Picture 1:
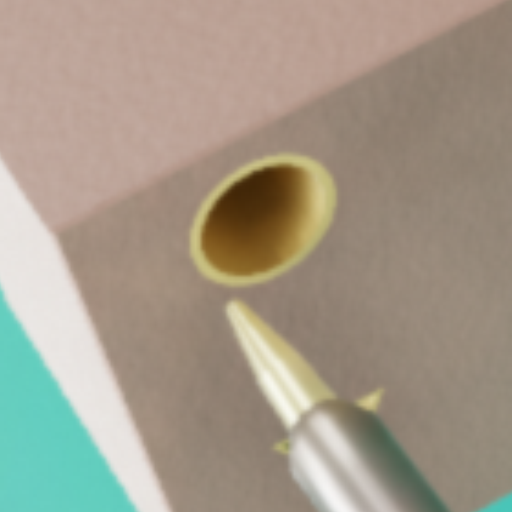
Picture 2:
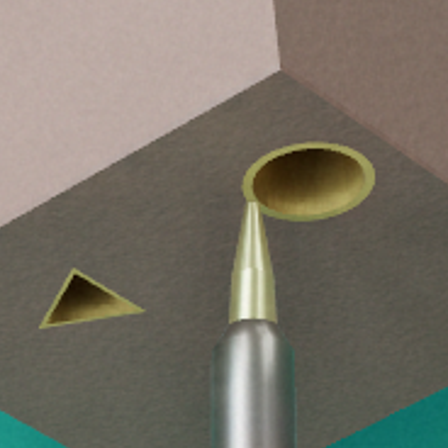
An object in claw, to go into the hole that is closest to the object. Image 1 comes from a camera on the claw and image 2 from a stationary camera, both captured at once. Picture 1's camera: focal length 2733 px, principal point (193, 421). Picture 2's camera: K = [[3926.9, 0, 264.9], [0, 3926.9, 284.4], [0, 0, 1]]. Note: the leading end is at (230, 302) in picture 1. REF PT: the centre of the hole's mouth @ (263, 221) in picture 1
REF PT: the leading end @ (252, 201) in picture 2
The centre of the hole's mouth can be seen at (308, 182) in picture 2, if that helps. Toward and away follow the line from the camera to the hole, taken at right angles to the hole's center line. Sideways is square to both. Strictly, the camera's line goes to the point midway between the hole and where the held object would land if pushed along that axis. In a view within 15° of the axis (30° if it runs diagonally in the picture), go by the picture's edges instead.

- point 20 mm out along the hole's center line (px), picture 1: (381, 377)
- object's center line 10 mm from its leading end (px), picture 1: (293, 388)
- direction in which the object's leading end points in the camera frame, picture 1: [-0.48, -0.69, 0.55]
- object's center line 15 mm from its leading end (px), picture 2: (253, 342)
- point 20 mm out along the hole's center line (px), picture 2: (327, 356)
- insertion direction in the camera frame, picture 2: [-0.08, -0.82, 0.56]
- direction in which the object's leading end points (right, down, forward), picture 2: [-0.01, -0.88, 0.47]
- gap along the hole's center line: 3.4 mm
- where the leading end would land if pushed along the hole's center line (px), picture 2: (249, 171)
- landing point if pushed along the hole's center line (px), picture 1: (211, 276)
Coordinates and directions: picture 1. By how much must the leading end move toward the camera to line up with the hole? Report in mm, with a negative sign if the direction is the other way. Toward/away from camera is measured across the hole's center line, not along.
1.7
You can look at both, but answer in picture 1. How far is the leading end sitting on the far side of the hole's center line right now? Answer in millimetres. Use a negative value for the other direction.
1.7
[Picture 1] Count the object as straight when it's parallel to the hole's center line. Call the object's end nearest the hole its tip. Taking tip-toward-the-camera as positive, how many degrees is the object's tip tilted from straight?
8 degrees
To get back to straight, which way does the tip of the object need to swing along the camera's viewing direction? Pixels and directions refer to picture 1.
Away from the camera
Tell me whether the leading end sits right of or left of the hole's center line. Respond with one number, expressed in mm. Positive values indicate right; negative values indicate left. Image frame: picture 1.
-5.9
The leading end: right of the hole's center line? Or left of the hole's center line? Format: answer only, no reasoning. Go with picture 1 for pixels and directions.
left
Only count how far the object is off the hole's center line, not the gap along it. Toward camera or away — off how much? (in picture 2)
2.7 mm toward the camera.
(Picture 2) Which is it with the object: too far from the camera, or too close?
Too close to the camera, 2.7 mm.
